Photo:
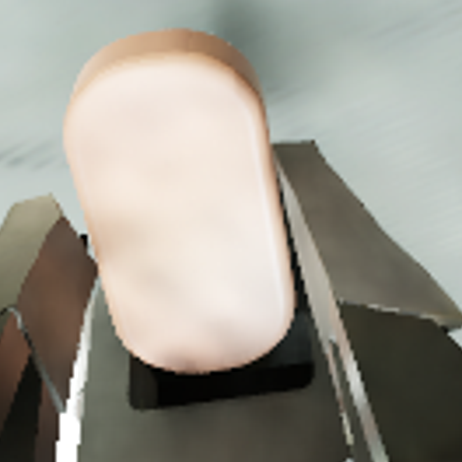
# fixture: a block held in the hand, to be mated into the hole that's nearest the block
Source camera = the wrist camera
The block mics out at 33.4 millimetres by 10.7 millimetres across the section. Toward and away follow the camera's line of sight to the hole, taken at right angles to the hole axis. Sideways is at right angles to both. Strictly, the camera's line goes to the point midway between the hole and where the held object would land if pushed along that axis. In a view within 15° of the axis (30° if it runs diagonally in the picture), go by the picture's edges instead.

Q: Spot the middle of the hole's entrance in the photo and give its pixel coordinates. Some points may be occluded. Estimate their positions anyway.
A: (219, 361)

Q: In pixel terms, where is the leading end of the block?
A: (216, 350)

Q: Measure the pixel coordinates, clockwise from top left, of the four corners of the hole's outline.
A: (131, 338), (306, 312), (316, 387), (126, 413)

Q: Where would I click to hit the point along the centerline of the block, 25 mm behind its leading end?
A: (194, 249)

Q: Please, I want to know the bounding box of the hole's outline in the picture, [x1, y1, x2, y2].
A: [126, 312, 316, 413]

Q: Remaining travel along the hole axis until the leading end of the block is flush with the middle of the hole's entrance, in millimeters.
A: 4 mm

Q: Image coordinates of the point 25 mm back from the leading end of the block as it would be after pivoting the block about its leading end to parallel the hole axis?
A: (188, 284)

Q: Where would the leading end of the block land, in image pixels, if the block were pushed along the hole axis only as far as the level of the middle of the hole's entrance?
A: (219, 358)

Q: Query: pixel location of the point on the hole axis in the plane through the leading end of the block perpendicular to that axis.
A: (215, 353)

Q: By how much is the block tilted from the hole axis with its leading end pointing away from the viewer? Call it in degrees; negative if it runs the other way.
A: -14

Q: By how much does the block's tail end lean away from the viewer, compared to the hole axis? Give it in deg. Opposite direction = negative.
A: 14

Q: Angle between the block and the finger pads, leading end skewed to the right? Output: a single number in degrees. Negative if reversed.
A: 0

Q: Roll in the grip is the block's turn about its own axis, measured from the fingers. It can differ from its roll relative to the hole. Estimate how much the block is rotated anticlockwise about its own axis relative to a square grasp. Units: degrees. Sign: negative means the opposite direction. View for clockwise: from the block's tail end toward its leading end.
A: 0

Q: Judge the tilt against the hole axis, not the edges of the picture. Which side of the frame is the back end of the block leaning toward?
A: Right

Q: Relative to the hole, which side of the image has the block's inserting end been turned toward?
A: Left
